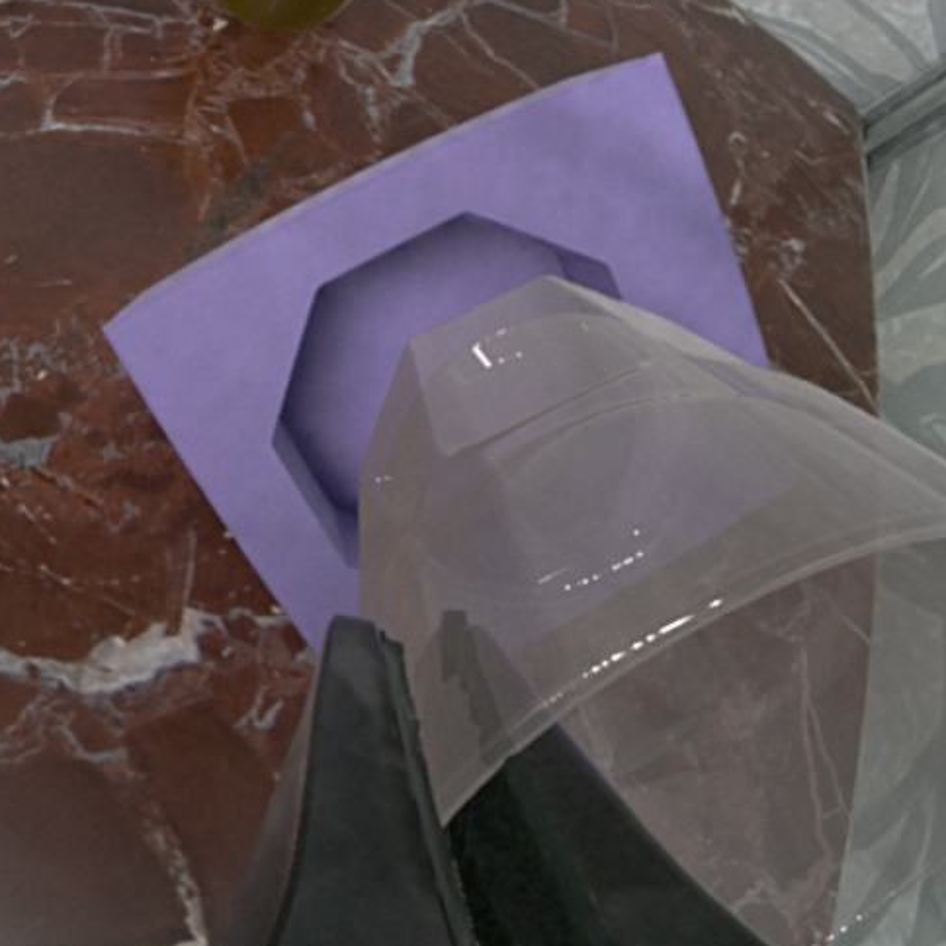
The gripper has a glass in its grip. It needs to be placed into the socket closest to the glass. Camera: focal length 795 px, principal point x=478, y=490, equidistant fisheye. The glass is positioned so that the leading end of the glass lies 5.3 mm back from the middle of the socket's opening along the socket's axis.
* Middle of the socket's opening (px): x=475, y=417
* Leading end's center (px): x=538, y=446
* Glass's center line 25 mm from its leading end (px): x=583, y=519
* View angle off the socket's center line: 22°
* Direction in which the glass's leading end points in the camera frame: [-0.23, -0.51, 0.83]
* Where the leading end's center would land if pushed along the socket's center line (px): x=528, y=437
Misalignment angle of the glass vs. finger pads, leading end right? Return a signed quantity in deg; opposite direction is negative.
-2
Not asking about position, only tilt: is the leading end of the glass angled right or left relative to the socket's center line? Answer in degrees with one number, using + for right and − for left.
+2
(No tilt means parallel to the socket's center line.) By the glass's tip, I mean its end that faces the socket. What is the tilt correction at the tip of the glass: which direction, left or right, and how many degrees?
Left, 2°
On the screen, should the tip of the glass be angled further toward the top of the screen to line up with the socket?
No
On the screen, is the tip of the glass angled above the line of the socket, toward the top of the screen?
Yes
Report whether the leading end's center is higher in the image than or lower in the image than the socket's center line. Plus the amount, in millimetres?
5 mm lower
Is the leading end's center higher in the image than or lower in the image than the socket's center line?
Lower
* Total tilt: 9°
